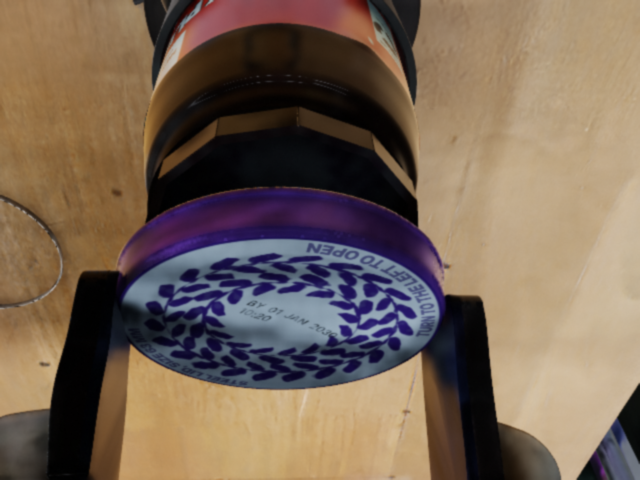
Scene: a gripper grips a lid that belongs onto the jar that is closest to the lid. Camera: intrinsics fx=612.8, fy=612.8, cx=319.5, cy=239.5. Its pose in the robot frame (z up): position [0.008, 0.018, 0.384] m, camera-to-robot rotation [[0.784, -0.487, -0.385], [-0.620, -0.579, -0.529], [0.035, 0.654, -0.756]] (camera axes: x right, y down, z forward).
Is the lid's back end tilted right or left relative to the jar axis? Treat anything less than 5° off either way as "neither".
neither
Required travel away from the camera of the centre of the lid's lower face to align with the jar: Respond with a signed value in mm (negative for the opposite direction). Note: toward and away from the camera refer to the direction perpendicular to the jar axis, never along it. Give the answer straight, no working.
-3.0
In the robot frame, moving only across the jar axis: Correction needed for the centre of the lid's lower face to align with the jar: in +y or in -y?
+y
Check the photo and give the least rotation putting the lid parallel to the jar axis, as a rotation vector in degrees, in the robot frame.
[-11, 9, 0]
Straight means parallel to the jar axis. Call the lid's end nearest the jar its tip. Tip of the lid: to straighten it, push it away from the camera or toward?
Away
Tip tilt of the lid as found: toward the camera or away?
As found, the tip is tilted 14° toward the camera.
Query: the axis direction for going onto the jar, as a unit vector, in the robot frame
[0.00, 0.00, -1.00]
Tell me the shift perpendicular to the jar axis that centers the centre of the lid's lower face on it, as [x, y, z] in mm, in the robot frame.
[2.0, 2.1, 0.0]
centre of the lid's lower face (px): (282, 289)
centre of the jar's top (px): (283, 246)
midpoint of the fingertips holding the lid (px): (285, 269)
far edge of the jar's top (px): (282, 337)
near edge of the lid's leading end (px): (284, 184)
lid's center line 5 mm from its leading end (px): (282, 310)
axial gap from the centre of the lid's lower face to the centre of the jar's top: 10.0 mm
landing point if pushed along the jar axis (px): (283, 256)
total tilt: 14°
